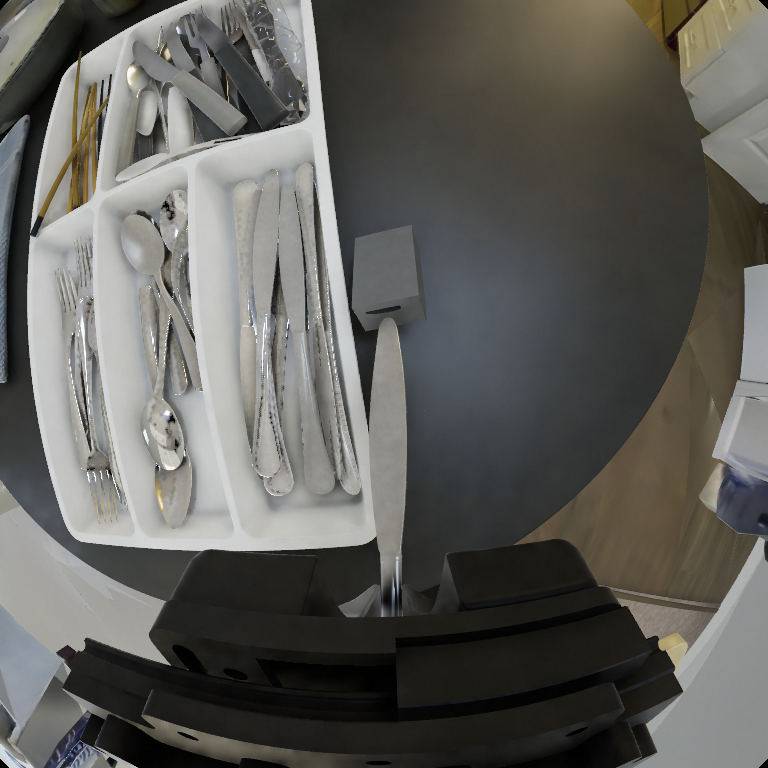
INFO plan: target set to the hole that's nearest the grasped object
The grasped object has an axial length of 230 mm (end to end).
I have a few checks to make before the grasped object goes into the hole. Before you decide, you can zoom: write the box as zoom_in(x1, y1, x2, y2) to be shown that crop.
zoom_in(330, 270, 480, 420)
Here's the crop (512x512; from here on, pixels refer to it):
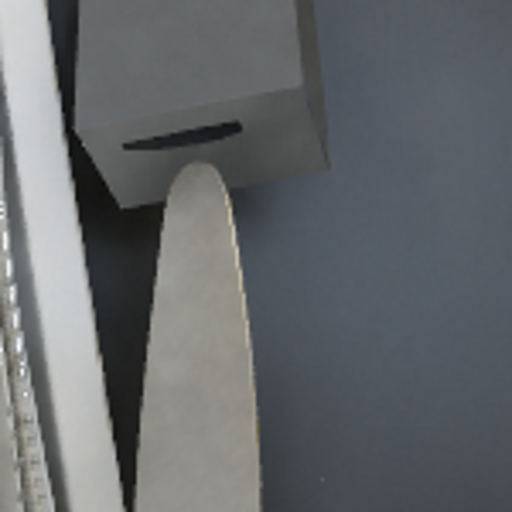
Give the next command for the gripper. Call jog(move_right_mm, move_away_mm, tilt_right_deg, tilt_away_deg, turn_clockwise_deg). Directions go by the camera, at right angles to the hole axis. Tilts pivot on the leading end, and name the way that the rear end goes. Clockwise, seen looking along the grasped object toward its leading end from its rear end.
jog(-2.0, -2.7, 0, -9, 0)
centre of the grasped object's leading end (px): (196, 162)
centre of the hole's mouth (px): (182, 139)
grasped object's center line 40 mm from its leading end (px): (201, 418)
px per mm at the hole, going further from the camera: 4.2
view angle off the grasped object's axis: 61.1 degrees
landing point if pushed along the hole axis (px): (196, 150)
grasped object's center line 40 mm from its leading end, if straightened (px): (202, 401)
